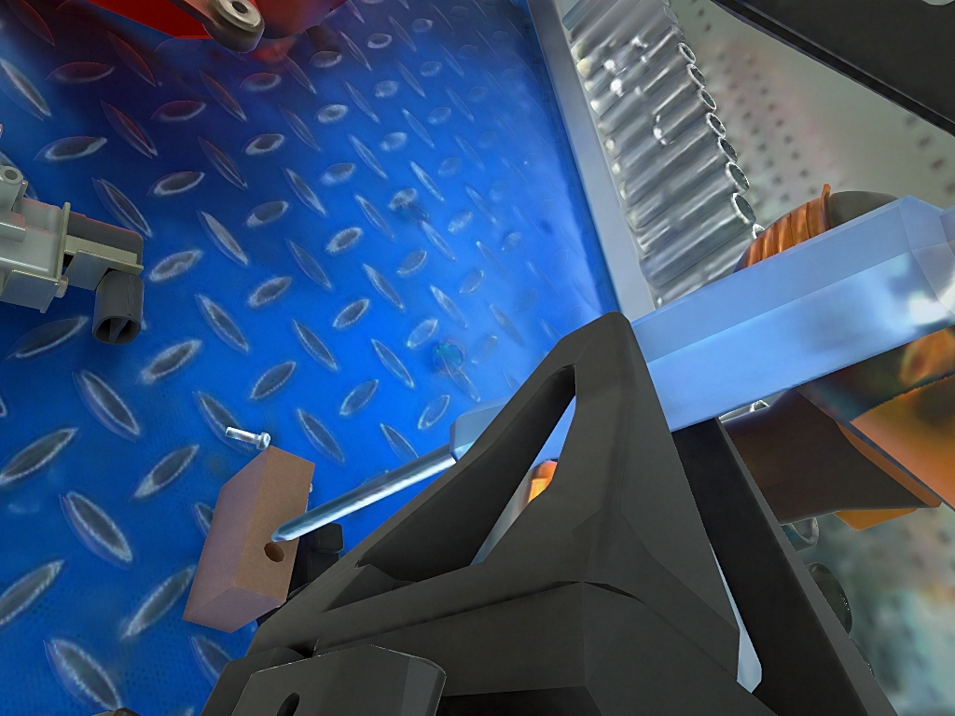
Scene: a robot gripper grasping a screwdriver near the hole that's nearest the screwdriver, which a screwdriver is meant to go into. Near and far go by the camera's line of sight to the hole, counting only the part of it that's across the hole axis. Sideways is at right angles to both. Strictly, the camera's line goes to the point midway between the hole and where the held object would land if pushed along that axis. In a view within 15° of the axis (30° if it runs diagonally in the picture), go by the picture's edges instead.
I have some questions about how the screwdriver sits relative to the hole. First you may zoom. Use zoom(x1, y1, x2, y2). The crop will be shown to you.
zoom(220, 480, 330, 590)
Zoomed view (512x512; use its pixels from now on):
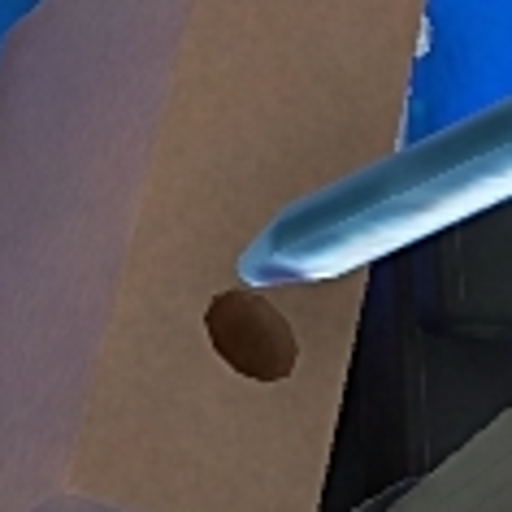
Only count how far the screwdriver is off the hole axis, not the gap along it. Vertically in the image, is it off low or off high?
High
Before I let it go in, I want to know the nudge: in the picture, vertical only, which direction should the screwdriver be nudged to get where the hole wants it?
Down
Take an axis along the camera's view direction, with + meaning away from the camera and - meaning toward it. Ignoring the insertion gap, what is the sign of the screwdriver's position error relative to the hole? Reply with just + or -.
-
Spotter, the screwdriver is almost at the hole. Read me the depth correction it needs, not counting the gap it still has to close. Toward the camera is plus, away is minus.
-1 mm
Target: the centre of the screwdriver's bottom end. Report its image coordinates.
[250, 270]
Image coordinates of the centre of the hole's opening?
[251, 335]
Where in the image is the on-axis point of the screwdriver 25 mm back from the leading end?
[449, 187]
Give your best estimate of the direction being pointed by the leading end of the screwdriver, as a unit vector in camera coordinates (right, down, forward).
[-0.66, 0.36, 0.66]
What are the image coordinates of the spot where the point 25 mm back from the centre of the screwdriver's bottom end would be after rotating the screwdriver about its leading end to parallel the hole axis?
[436, 140]
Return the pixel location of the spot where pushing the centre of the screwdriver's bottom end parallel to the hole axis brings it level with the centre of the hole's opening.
[207, 300]
